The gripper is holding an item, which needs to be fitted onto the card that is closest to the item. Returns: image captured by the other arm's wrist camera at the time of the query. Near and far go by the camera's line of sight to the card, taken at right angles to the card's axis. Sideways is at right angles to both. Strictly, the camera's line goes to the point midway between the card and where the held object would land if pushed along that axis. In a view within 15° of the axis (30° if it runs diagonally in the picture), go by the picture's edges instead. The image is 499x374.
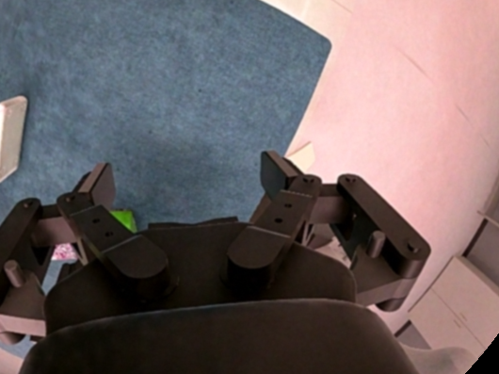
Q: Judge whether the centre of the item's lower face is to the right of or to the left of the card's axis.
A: left

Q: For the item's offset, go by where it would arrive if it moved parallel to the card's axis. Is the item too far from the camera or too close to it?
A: Too close to the camera, by 19.1 mm.

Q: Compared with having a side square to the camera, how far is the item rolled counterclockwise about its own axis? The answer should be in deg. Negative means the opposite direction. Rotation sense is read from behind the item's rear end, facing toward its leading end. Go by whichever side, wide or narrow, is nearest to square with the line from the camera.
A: +19

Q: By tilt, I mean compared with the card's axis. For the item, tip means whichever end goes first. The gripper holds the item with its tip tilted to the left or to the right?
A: The tip is tilted to the left.

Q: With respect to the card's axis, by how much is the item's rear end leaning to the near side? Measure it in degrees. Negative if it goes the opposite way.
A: -11

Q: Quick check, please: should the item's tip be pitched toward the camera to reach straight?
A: No

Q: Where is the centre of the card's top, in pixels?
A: (118, 232)

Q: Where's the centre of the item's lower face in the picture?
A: (115, 226)

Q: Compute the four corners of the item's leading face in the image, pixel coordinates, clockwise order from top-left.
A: (89, 211), (131, 210), (139, 238), (100, 239)

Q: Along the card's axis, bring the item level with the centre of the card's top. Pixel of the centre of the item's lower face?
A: (116, 222)
